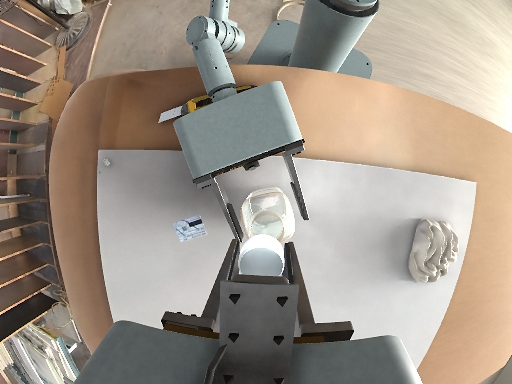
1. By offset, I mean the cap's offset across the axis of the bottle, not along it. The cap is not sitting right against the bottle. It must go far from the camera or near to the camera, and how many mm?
Near to the camera, by 13.0 mm.

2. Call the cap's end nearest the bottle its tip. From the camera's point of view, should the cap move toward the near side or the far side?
Toward the near side.

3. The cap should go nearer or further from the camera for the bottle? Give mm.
Nearer, 13.0 mm.

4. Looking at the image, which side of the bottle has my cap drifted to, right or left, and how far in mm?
Left, 4.6 mm

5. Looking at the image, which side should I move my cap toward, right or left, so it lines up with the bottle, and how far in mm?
Right, 4.6 mm

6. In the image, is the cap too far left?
Yes

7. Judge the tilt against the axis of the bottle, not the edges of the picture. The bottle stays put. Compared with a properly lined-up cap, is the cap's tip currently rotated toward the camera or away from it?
The tip is rotated 10° toward the camera.

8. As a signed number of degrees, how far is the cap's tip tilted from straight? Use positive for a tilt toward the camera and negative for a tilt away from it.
+10°

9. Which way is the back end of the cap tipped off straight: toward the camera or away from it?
The back end is tipped away from the camera.
